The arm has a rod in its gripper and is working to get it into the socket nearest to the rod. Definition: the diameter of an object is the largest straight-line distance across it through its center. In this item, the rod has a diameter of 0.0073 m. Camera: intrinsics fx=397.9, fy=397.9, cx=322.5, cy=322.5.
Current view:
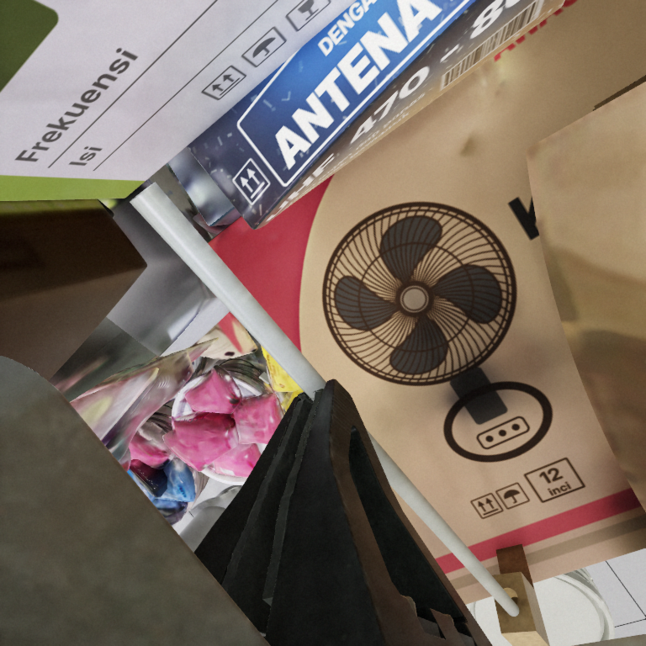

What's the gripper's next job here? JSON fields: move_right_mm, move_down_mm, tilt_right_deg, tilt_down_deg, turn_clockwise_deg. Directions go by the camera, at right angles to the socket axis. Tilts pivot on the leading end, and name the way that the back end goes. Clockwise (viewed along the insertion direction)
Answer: {"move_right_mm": -0.2, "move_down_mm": -6.9, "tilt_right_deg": -1, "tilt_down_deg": -3, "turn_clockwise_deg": 0}
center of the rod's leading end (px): (512, 609)
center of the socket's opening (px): (508, 597)
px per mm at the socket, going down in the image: 1.9
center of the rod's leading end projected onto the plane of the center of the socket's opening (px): (513, 610)
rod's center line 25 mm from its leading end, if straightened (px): (498, 593)
